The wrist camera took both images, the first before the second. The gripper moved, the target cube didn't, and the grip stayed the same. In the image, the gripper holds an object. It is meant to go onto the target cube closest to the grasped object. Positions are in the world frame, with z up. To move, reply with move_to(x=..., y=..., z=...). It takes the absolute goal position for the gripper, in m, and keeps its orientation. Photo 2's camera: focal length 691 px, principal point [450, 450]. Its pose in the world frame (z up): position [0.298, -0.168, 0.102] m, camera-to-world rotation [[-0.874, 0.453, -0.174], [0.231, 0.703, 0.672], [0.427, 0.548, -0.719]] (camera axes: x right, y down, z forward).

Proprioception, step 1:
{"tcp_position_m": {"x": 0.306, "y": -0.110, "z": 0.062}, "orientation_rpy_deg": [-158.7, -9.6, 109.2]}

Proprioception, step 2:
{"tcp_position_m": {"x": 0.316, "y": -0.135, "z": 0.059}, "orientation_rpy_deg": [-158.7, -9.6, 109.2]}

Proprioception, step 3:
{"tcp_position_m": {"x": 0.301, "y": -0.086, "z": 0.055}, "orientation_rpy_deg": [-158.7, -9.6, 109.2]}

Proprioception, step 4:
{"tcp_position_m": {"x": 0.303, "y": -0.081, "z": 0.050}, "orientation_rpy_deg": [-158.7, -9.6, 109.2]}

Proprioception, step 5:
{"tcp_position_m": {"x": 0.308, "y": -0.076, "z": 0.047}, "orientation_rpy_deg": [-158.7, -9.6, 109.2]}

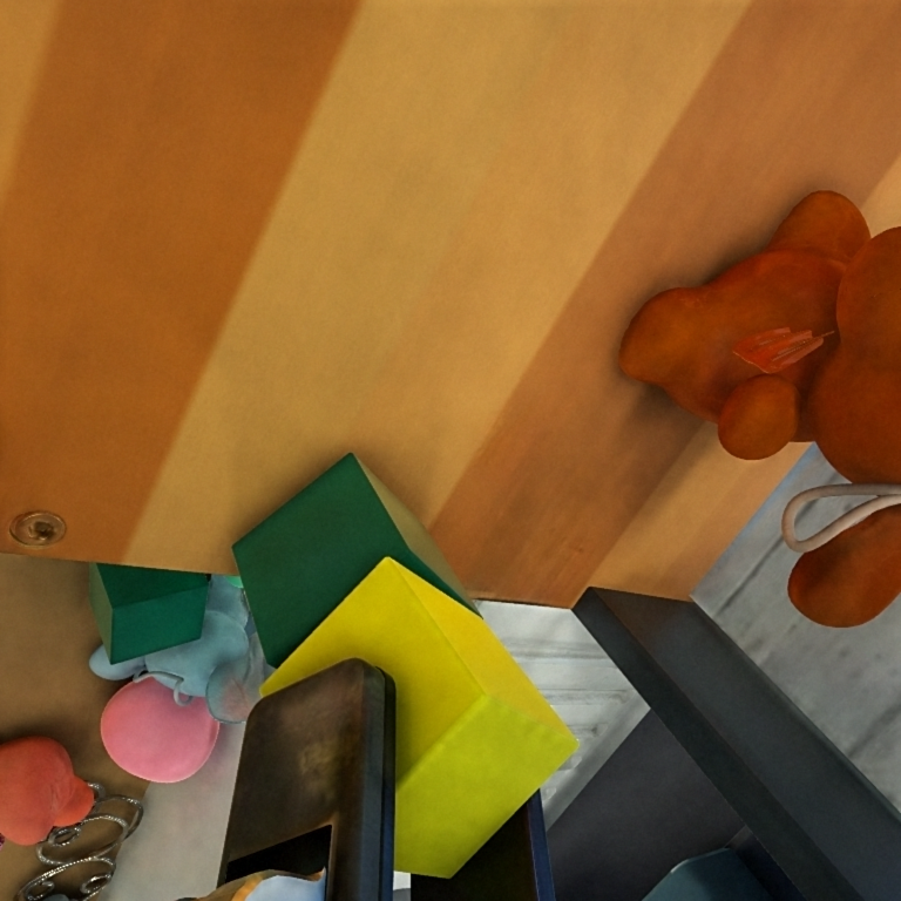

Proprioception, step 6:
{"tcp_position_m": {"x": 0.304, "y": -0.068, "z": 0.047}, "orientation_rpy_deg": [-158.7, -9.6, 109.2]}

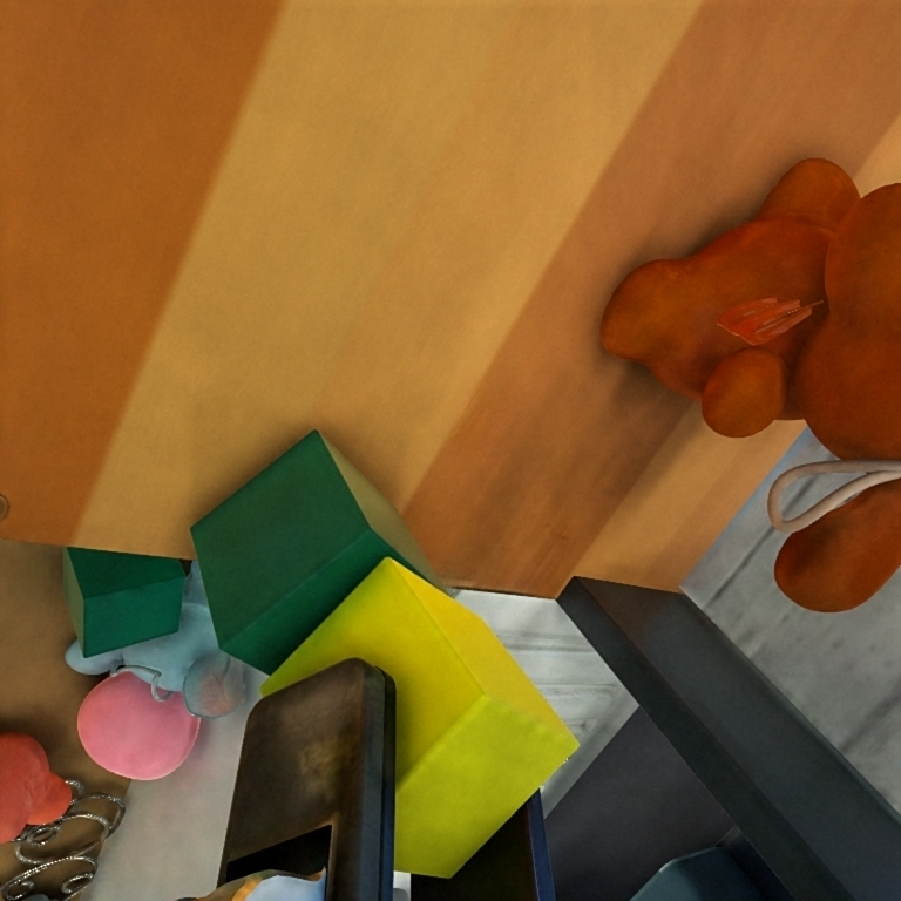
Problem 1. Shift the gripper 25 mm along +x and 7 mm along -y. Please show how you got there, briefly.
Now at {"x": 0.304, "y": -0.068, "z": 0.047}
Move by {"x": 0.025, "y": -0.007, "z": 0.000}
x: 0.304 + 0.025 = 0.329
y: -0.068 - 0.007 = -0.075
z: 0.047 + 0.000 = 0.047
Answer: move_to(x=0.329, y=-0.075, z=0.047)
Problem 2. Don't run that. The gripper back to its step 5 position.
move_to(x=0.308, y=-0.076, z=0.047)
